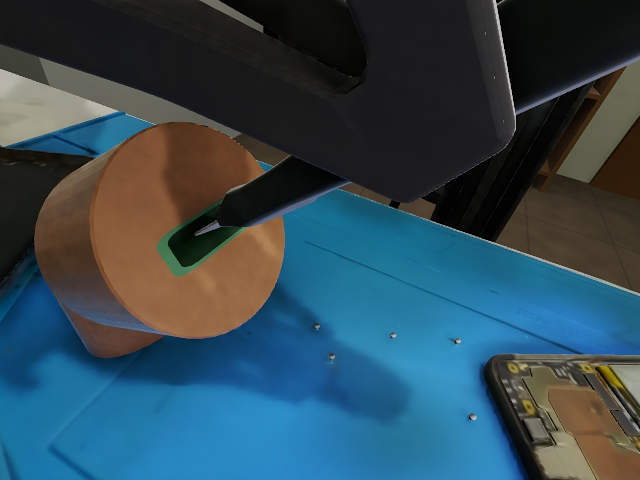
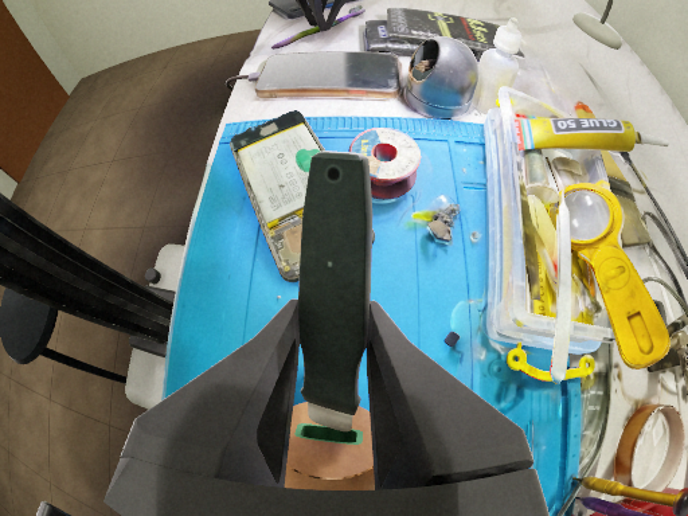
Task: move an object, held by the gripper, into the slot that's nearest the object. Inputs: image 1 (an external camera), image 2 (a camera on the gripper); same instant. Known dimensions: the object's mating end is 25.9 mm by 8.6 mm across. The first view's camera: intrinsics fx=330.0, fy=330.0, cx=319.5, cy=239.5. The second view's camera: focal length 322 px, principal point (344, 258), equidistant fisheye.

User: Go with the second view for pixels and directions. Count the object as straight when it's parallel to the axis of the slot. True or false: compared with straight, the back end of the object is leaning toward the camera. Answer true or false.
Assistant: true
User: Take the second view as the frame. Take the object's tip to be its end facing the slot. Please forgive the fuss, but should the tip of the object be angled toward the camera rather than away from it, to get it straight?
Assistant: Yes
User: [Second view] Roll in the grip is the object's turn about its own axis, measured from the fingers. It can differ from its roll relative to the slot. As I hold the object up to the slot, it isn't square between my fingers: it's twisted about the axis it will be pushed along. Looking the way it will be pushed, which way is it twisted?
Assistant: Clockwise
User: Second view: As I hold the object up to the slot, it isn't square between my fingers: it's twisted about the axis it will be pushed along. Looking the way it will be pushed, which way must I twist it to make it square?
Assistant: Counterclockwise
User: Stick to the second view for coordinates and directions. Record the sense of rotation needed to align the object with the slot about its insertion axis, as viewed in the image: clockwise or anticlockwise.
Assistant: anticlockwise
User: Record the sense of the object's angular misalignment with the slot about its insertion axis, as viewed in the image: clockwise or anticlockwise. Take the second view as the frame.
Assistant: clockwise
